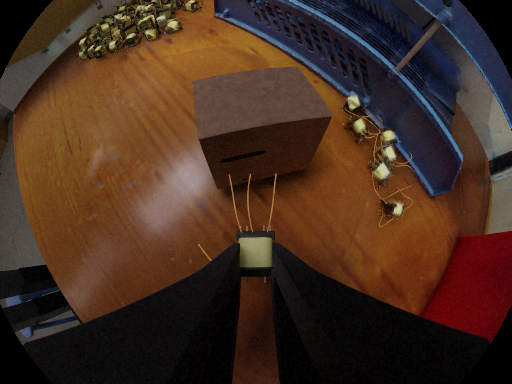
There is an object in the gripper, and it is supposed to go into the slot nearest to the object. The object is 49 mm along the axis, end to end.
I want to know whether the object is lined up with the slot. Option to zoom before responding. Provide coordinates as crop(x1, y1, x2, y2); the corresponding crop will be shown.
crop(180, 130, 370, 320)
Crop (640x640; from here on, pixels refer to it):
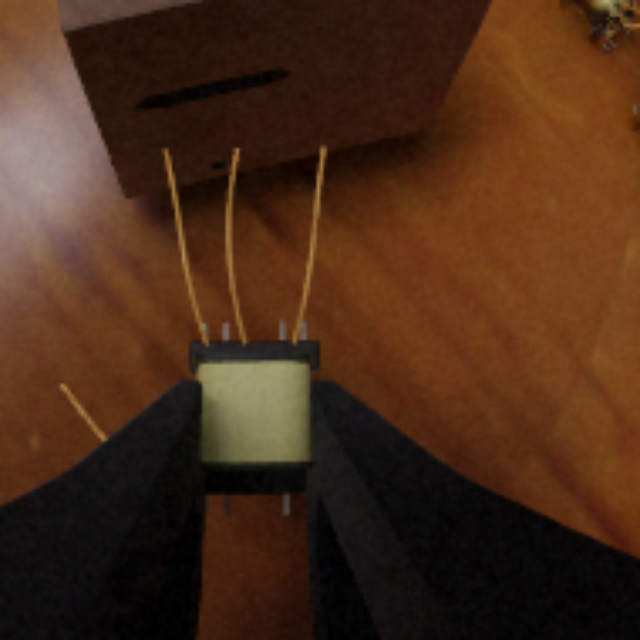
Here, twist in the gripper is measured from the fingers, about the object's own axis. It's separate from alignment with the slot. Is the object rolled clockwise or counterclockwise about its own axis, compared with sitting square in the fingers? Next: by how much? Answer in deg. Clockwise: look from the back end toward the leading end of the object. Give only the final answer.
2° counterclockwise
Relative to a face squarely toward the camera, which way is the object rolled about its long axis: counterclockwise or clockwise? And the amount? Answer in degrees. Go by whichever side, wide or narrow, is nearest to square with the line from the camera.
2° counterclockwise
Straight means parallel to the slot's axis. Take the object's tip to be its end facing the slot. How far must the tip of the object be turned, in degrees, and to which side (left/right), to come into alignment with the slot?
15 degrees, left
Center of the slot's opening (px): [213, 89]
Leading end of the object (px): [244, 148]
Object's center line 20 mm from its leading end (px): [245, 288]
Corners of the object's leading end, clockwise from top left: [167, 148], [322, 145], [322, 148], [167, 151]
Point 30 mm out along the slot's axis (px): [268, 281]
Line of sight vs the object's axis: 63°
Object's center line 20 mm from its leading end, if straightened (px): [285, 282]
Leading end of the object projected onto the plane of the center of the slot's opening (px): [226, 86]
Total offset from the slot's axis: 2.0 mm
